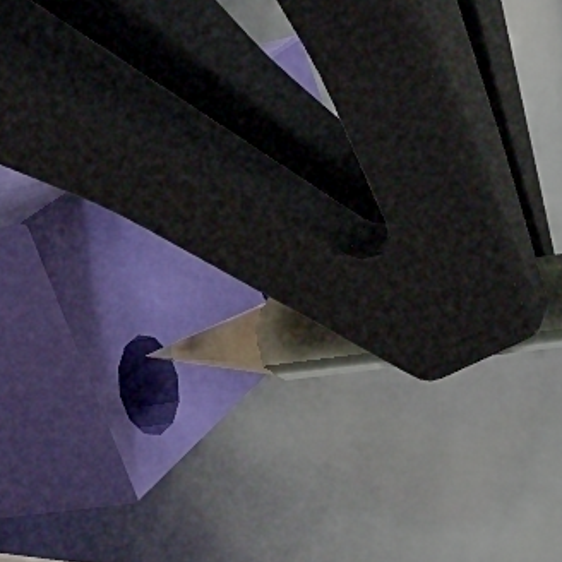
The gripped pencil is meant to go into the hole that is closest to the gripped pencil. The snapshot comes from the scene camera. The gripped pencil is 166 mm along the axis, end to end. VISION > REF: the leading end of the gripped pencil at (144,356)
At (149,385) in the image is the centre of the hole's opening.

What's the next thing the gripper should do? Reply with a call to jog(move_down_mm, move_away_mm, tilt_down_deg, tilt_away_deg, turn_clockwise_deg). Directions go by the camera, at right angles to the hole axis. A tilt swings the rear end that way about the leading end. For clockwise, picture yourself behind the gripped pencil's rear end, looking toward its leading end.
jog(3.0, 1.5, -1, 0, 0)
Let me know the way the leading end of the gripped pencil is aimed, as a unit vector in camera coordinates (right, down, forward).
[-0.86, 0.10, 0.50]
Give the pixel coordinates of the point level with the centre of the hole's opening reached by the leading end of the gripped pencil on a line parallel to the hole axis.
(136,357)
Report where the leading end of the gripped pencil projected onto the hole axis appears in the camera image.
(157,383)
